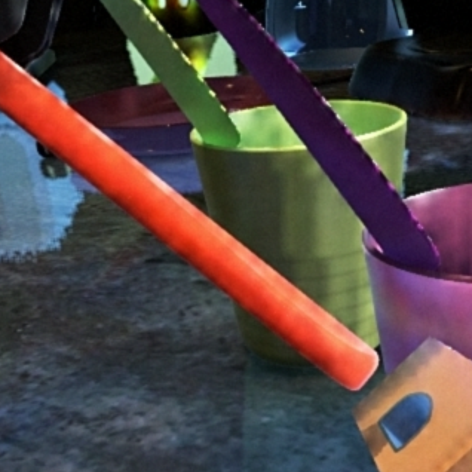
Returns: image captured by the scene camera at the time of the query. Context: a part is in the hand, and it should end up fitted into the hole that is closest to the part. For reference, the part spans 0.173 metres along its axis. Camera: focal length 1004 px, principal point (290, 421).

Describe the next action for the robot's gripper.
Swing the part's rear end 7.7° to the right, pivoting on its leading end. Then slide it straight in.

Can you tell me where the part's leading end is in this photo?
(369, 375)

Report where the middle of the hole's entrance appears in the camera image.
(407, 416)

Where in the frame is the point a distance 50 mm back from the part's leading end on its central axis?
(112, 170)

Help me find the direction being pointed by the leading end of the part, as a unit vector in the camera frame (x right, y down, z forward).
[0.78, 0.61, 0.12]

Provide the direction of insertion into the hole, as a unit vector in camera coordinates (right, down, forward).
[0.69, 0.71, 0.14]

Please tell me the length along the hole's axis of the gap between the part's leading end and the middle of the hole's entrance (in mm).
9 mm

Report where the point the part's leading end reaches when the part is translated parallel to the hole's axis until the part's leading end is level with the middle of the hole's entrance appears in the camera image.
(408, 416)
